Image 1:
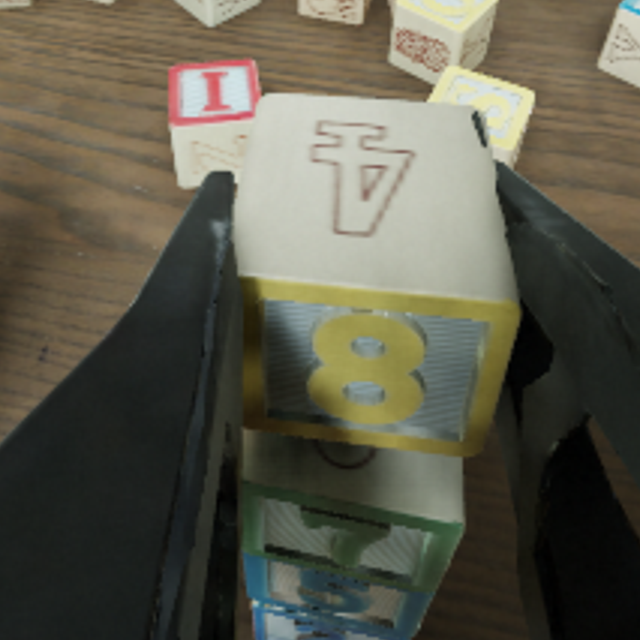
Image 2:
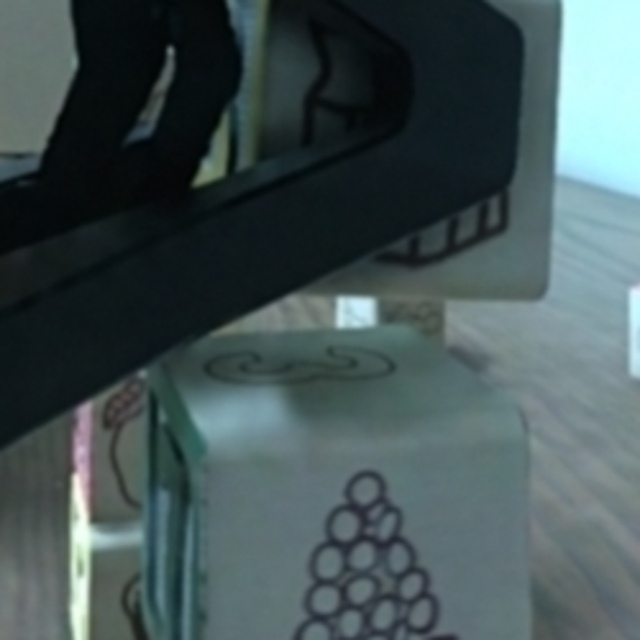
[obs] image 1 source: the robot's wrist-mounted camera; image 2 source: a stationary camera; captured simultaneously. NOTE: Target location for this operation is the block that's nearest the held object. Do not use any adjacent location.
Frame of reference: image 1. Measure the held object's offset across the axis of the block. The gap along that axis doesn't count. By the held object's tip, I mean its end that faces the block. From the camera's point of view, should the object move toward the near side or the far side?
Toward the near side.
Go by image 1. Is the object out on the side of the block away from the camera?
Yes
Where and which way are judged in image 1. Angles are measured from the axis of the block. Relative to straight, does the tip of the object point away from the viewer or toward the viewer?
toward
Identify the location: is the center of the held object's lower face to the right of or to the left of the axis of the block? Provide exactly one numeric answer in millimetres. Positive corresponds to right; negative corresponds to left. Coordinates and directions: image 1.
-0.8
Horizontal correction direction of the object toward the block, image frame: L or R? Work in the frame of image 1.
R
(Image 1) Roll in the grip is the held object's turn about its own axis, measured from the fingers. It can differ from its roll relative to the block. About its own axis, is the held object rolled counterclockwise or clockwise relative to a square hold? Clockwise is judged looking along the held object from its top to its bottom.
Clockwise
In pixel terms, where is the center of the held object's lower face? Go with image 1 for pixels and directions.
x=356, y=335
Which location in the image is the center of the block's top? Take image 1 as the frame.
x=356, y=384
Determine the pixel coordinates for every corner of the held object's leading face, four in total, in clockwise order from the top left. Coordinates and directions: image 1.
x=264, y=239, x=457, y=257, x=479, y=462, x=233, y=430
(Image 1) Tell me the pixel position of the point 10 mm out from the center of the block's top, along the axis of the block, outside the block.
x=360, y=349
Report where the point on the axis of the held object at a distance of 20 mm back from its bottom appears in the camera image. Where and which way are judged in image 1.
x=363, y=237
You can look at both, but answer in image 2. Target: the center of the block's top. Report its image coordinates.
x=317, y=367
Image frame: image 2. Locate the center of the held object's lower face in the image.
x=338, y=270
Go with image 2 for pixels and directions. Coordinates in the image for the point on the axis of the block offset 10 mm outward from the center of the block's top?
x=318, y=265
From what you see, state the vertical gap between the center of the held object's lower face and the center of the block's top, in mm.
9.3
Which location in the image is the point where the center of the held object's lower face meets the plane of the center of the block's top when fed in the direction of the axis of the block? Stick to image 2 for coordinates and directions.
x=337, y=363
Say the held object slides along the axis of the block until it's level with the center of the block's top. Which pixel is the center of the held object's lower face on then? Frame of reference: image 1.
x=352, y=367
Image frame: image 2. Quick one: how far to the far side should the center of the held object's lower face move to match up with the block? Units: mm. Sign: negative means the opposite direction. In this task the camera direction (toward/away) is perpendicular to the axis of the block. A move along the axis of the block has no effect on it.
-1.4
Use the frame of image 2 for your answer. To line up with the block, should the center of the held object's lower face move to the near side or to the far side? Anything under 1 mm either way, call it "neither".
Near side
